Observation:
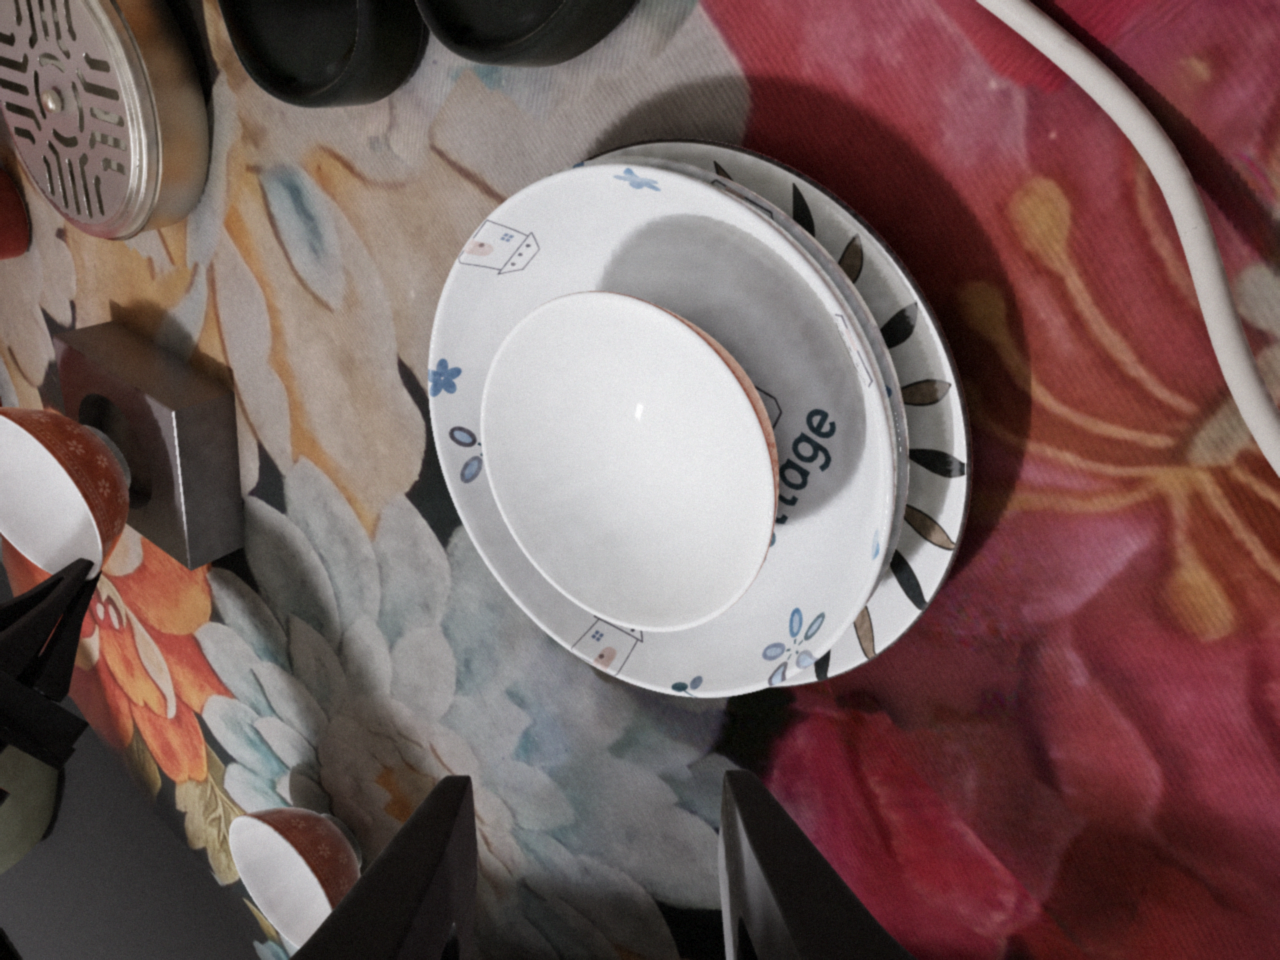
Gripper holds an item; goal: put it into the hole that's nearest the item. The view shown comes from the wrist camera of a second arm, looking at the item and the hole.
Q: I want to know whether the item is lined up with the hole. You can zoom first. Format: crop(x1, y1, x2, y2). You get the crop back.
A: crop(0, 380, 250, 630)
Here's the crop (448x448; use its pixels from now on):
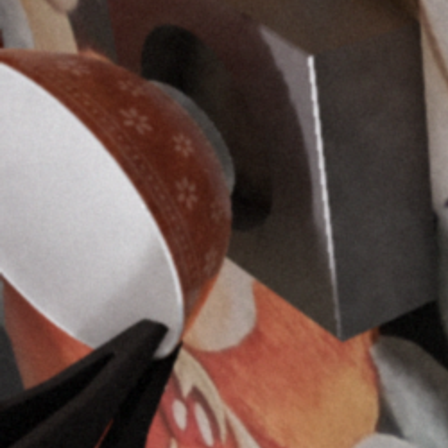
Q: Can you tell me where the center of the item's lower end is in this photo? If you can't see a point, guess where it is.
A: [183, 142]
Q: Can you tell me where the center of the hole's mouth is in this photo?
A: [205, 130]
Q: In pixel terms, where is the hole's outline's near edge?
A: [253, 113]
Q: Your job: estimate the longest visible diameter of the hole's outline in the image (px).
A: 226
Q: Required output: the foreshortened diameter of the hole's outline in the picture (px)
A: 96
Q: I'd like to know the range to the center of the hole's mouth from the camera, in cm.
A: 65.5 cm
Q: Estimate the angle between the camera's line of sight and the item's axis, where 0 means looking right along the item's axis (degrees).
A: 63
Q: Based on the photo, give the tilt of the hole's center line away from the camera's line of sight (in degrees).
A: 67
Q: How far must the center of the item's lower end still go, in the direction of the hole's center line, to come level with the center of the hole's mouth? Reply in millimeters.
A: 6.4 mm
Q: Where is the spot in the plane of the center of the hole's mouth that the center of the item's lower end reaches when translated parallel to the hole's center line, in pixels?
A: [202, 135]
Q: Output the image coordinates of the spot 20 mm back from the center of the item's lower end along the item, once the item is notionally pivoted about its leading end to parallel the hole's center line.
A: [123, 162]
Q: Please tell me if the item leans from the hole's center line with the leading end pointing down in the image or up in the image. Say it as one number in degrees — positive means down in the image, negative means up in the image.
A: -9
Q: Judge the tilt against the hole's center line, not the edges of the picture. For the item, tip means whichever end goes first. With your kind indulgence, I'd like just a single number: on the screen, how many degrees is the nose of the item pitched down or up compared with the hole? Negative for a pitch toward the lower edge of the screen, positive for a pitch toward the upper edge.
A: +9°
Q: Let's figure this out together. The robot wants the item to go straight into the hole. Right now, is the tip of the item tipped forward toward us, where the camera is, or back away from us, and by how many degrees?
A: Back away from us, 5 degrees.
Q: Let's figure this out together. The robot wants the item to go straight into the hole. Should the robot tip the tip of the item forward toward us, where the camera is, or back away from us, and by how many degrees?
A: Forward toward us, 5 degrees.
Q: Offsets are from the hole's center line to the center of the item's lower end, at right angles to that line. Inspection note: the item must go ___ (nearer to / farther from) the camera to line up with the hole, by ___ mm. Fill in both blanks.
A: Nearer to, 4.0 mm
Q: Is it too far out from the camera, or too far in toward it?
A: Too far out from the camera, 4.0 mm.
